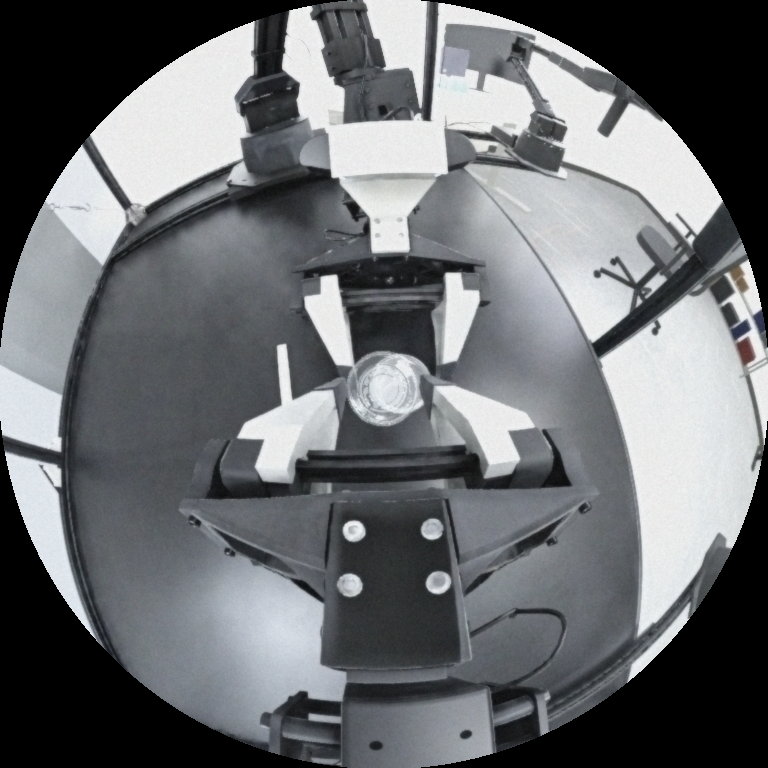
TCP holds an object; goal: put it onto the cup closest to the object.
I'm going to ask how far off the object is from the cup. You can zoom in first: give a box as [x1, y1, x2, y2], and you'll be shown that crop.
[330, 310, 500, 480]
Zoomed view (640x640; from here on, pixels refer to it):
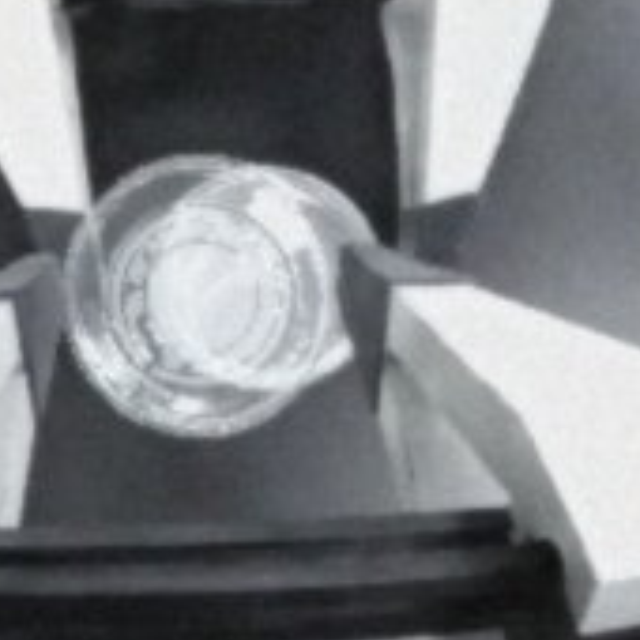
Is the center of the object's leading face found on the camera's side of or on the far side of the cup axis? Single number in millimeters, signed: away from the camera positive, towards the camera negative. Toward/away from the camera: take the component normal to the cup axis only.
-10.0
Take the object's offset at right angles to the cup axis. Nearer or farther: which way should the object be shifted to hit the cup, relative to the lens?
Farther
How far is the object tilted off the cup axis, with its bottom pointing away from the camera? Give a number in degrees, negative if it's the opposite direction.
21
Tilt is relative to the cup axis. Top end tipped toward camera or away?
toward
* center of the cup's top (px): (266, 272)
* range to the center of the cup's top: 18.6 cm
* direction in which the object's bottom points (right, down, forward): [0.00, -0.03, 1.00]
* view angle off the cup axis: 20°
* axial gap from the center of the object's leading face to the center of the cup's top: 13.3 mm
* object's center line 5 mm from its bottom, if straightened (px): (199, 286)
